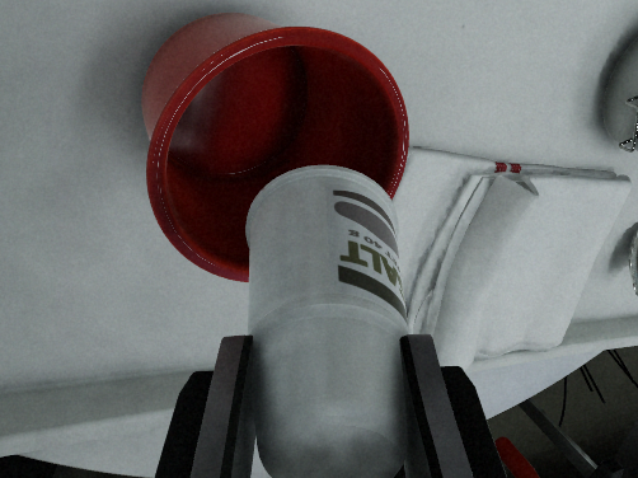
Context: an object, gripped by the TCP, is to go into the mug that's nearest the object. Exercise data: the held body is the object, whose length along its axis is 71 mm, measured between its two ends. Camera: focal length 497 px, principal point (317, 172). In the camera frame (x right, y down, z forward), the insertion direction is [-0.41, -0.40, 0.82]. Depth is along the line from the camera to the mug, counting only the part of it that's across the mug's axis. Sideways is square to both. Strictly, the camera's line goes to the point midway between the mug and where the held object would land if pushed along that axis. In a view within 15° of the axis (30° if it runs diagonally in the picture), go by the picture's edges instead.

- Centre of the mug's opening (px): (292, 168)
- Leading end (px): (322, 229)
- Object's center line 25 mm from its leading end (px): (323, 288)
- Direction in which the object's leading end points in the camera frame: [-0.01, -0.52, 0.86]
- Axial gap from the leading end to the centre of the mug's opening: 23 mm
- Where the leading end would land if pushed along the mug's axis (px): (293, 195)

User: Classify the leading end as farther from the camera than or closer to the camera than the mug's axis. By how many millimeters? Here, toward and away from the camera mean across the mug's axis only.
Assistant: 8 mm farther

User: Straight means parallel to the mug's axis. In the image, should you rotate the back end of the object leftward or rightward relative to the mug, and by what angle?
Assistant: Rightward, 22°

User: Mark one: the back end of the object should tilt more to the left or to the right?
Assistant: right
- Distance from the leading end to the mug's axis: 10 mm
